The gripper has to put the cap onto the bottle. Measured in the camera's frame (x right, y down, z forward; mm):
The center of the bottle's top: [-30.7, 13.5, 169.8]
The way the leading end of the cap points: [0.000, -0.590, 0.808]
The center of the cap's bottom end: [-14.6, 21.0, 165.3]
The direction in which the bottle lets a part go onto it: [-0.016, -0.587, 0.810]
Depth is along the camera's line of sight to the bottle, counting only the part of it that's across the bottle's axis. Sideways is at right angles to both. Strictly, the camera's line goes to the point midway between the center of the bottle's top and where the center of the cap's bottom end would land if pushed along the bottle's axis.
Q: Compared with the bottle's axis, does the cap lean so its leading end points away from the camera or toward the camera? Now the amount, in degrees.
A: 0 degrees
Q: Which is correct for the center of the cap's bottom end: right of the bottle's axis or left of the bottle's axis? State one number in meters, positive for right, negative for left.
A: 0.0164
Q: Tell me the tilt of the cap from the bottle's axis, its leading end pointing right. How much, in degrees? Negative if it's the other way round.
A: 1
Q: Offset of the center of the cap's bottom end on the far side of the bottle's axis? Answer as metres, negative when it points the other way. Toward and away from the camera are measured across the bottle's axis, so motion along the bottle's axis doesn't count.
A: 0.0005
